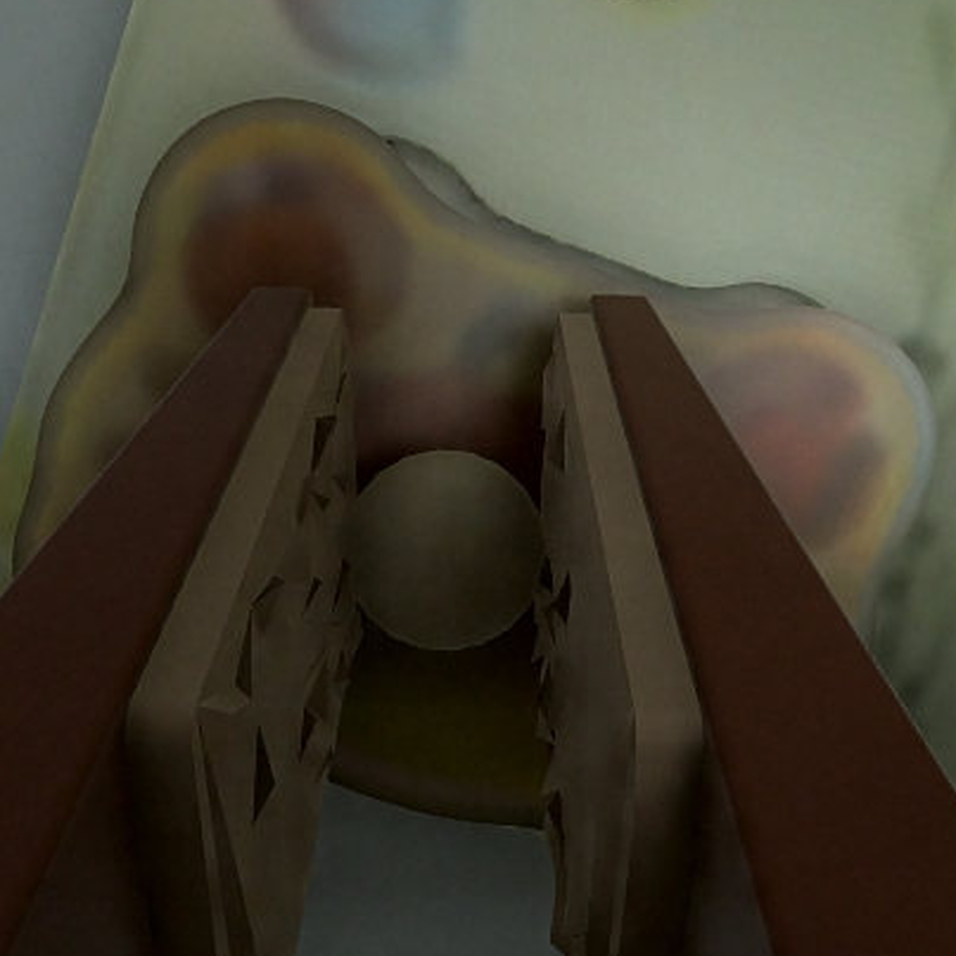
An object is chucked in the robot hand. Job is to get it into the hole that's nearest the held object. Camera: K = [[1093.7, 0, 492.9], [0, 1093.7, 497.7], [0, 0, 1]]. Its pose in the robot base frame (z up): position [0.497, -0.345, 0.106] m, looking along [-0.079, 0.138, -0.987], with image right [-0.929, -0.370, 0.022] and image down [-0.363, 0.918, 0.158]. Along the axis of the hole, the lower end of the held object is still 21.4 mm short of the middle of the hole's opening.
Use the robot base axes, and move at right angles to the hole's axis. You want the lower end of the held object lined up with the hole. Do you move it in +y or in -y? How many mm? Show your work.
Move right ≈ 4.0 mm, along [-0.93, -0.37, 0.00]
Move down in the image ≈ -1.9 mm, along [-0.37, 0.93, 0.00]
y: 4.0 × -0.37 + -1.9 × 0.93 = -3.2 mm
Answer: -y, 3.2 mm
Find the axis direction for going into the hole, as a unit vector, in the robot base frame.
[0.00, 0.00, -1.00]
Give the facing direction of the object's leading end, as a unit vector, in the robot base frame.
[-0.02, 0.03, -1.00]
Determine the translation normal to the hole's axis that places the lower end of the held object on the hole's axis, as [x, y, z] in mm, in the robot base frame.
[-3.0, -3.2, 0.0]
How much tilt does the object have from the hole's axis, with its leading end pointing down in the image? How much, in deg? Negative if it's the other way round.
2
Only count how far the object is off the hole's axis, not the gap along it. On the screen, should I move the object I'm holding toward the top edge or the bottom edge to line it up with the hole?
top
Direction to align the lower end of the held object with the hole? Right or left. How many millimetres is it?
Right, 4.0 mm
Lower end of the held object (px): (478, 510)
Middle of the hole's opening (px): (520, 450)
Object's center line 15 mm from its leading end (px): (479, 546)
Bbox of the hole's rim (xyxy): [175, 140, 859, 737]
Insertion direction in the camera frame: [-0.02, -0.16, 0.99]
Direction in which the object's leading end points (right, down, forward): [-0.02, -0.13, 0.99]
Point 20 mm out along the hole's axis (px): (532, 482)
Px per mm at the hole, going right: 11.0
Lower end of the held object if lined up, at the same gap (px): (534, 485)
